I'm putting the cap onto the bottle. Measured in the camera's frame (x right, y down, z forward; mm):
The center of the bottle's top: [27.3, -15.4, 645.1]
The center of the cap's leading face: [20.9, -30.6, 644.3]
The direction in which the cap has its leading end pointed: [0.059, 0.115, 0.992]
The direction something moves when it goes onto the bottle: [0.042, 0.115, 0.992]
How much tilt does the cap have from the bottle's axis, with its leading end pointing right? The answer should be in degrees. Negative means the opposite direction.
+1
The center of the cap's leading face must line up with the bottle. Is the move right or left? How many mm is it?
right, 6.3 mm
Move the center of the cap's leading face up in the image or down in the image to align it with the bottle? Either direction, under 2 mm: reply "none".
down
